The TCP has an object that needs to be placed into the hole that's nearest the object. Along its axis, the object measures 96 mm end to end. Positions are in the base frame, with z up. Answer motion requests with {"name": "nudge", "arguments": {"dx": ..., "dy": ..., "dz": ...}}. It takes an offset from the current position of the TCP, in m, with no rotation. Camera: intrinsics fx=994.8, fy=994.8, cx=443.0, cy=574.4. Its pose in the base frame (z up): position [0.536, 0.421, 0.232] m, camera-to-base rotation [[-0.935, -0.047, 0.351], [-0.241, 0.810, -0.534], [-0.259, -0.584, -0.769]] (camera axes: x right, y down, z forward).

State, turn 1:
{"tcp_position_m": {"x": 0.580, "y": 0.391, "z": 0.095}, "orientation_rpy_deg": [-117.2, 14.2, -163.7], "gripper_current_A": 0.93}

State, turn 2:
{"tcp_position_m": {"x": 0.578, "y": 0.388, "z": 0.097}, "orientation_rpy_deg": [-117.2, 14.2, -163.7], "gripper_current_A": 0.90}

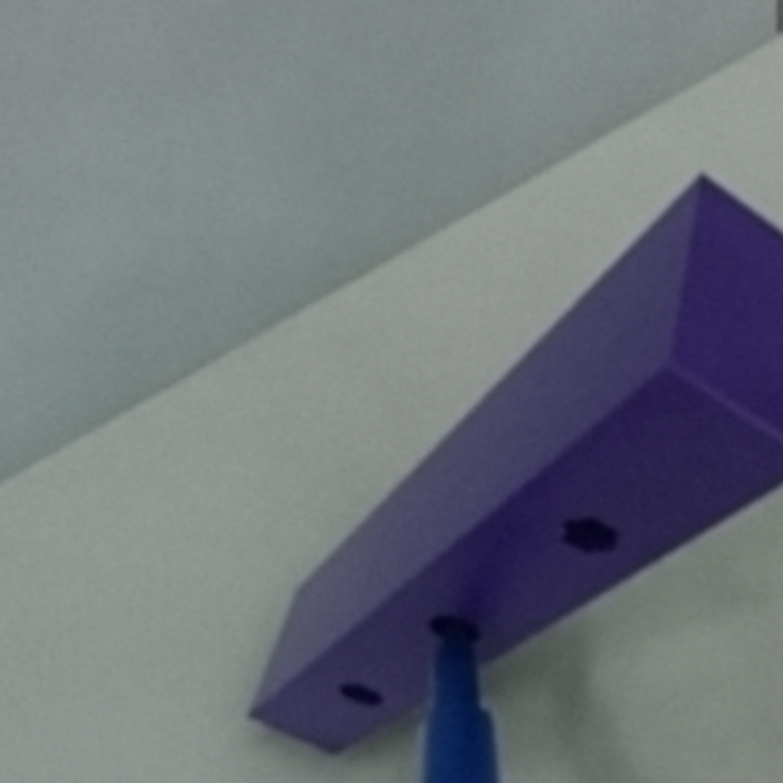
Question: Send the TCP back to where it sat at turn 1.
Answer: {"name": "nudge", "arguments": {"dx": 0.002, "dy": 0.003, "dz": -0.002}}

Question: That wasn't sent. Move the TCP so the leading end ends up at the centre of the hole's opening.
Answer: {"name": "nudge", "arguments": {"dx": 0.000, "dy": -0.001, "dz": 0.002}}
